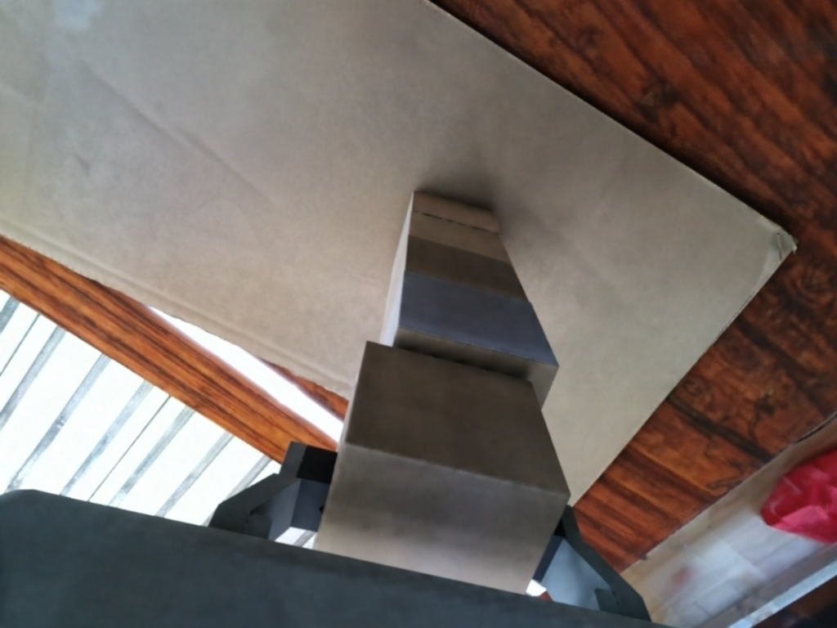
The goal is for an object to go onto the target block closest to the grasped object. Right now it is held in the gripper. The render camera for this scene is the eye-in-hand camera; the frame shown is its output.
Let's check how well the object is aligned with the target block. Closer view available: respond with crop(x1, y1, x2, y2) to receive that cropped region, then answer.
crop(190, 158, 660, 628)
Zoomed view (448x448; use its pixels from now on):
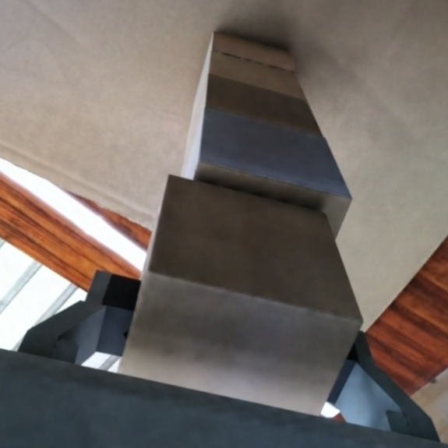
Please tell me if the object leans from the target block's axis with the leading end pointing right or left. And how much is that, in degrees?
Left, 0.6°
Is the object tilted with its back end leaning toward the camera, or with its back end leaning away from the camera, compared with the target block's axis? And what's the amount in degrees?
Toward, 0.8°
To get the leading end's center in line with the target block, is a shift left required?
No
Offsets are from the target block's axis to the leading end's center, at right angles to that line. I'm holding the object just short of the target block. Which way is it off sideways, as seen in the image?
Left.
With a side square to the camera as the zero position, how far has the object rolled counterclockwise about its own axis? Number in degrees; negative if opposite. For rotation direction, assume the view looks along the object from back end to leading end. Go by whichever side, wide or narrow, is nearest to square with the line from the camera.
-16.9
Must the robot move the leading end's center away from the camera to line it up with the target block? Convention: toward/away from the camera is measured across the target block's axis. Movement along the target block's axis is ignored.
No
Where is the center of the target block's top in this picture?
[252, 248]
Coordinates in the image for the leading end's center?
[225, 262]
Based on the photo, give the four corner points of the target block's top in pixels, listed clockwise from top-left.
[196, 159], [353, 198], [301, 326], [159, 295]
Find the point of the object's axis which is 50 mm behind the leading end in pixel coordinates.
[227, 358]
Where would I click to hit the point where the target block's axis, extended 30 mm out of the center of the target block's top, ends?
[256, 299]
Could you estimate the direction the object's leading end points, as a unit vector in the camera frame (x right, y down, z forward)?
[0.00, -0.38, 0.93]
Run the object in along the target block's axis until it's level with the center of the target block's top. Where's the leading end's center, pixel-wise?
[225, 257]
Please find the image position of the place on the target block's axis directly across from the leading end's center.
[252, 253]
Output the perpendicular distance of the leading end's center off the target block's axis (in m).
0.011 m
